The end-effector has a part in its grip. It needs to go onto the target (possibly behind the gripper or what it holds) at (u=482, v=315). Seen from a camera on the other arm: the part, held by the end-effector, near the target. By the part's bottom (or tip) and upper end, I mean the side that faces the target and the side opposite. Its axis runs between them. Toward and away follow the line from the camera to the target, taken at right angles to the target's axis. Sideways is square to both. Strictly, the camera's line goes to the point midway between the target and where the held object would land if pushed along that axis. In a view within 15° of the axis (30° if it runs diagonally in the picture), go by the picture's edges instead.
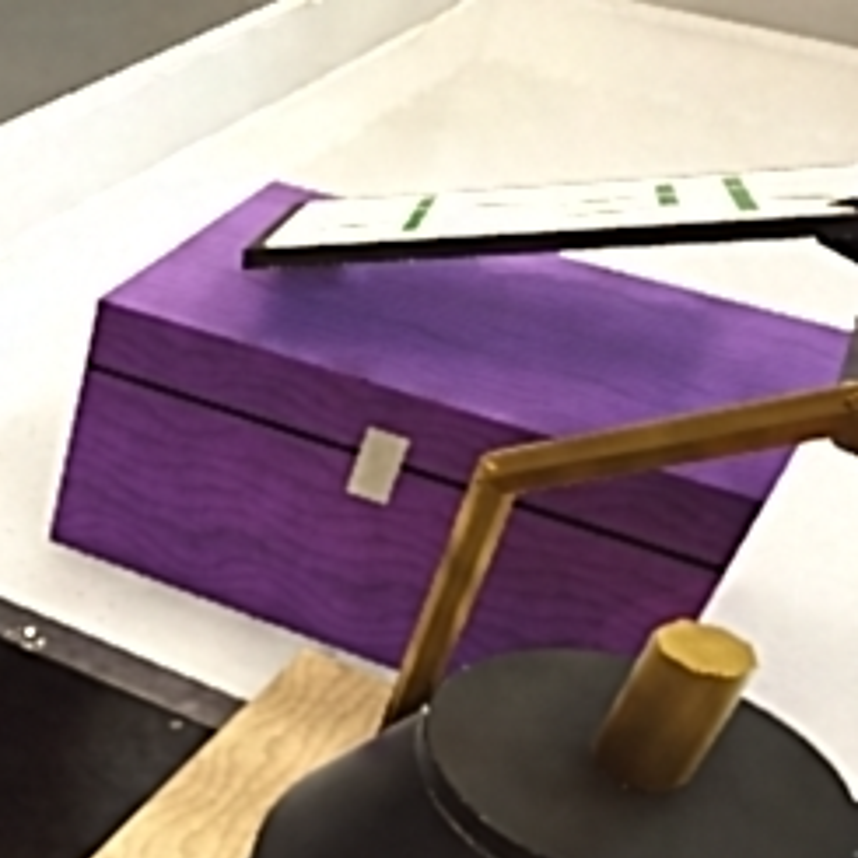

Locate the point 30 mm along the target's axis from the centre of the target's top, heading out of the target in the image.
(518, 222)
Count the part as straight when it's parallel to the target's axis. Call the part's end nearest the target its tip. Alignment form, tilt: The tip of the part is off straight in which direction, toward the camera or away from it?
The tip is off straight by 10° toward the camera.
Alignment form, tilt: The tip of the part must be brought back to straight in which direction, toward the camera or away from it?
The tip must be brought back 10° away from the camera.
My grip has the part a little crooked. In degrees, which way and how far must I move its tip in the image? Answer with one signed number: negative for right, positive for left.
13°
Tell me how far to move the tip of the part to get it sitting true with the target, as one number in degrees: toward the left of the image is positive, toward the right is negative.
13°
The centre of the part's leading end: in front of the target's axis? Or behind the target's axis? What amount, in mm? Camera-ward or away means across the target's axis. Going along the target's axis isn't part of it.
Hard to tell from this view: somewhere between 16.0 mm in front and 2.0 mm in front. A closer look or another angle would help.
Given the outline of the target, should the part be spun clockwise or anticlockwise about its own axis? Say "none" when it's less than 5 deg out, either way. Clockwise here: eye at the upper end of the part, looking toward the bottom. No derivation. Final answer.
Clockwise
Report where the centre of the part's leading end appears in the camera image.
(569, 225)
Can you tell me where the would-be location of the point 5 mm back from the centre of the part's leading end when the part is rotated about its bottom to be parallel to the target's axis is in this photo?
(576, 208)
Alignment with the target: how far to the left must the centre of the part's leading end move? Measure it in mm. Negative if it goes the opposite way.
15.6
